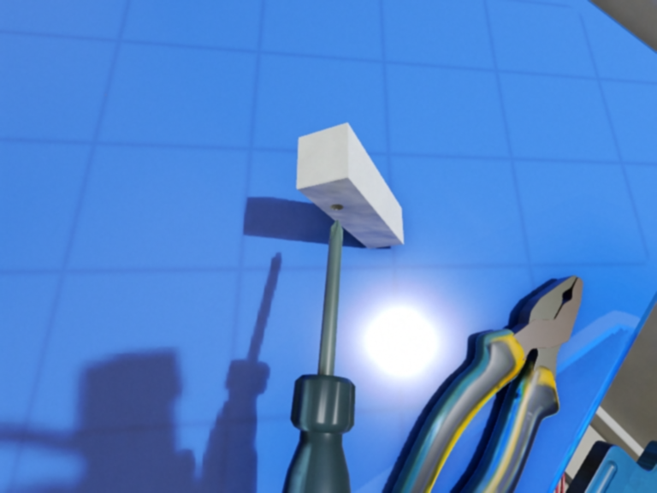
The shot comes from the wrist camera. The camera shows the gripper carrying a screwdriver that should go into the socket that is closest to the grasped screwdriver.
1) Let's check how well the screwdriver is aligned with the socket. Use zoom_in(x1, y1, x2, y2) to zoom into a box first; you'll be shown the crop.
zoom_in(260, 140, 380, 260)
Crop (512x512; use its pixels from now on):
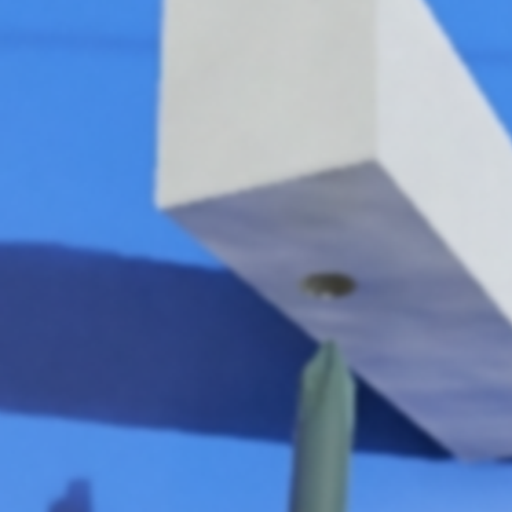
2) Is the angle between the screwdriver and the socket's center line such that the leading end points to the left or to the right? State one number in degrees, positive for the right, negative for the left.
3.6
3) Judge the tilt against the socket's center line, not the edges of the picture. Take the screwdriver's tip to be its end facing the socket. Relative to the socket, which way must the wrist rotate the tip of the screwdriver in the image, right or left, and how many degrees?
Left, 3.6 degrees
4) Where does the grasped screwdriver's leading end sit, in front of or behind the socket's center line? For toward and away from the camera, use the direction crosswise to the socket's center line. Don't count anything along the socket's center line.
In front
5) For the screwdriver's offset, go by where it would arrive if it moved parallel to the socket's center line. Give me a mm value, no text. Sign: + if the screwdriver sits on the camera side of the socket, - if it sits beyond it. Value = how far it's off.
6
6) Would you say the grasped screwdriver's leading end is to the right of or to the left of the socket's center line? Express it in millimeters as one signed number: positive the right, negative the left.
0
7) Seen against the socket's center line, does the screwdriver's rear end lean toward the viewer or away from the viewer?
Toward
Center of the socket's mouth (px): [327, 285]
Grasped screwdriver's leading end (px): [330, 343]
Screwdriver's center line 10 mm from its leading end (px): [324, 421]
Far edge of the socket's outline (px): [327, 298]
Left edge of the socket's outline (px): [297, 285]
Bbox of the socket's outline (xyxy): [297, 273, 357, 298]
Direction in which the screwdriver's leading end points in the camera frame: [0.07, -0.87, 0.48]
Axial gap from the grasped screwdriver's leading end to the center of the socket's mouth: 10 mm
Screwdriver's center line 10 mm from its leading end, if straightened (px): [330, 429]
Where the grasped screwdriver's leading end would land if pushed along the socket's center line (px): [330, 262]
